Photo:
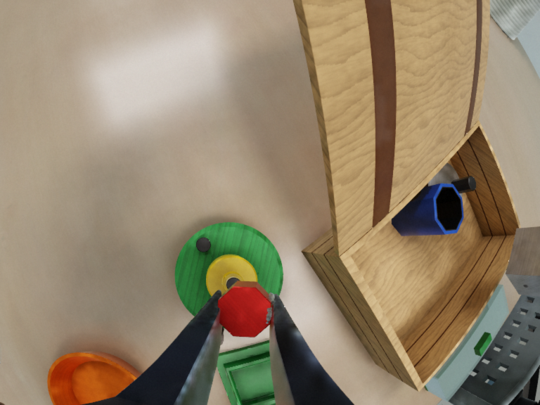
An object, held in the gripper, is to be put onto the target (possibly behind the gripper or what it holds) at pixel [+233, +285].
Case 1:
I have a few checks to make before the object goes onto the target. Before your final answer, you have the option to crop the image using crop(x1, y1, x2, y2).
crop(200, 240, 300, 340)
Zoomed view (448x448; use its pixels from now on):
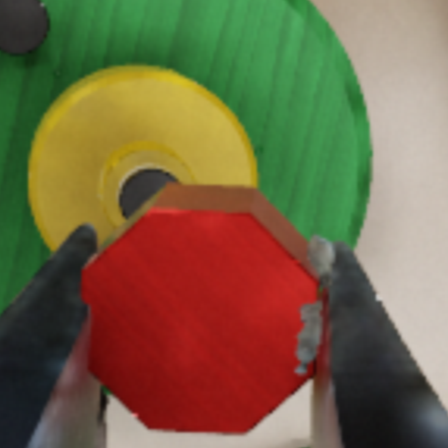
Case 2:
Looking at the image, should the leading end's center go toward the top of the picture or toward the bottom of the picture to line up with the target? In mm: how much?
Up, 2.7 mm
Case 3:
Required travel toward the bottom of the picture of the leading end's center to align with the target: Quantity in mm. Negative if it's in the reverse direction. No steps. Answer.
-2.7
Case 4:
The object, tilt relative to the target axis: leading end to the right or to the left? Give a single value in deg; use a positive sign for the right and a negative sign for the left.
12
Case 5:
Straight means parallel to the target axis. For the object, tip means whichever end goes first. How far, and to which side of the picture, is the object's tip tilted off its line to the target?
12° to the right
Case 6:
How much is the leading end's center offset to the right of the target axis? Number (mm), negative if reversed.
2.5
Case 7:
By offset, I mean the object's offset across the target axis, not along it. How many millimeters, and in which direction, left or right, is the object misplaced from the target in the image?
2.5 mm, right
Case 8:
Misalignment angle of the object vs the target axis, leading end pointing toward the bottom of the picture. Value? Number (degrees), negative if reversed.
1
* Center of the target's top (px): (152, 201)
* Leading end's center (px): (209, 284)
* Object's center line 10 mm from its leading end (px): (202, 311)
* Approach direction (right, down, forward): [-0.23, 0.12, 0.97]
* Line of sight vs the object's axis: 14°
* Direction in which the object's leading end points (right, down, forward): [-0.02, 0.14, 0.99]
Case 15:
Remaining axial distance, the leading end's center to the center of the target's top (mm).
Hard to tell from nearly end-on: about 21 to 36 mm. A side view would help.
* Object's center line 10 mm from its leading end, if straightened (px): (225, 312)
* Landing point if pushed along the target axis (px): (173, 223)
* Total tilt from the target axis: 12°
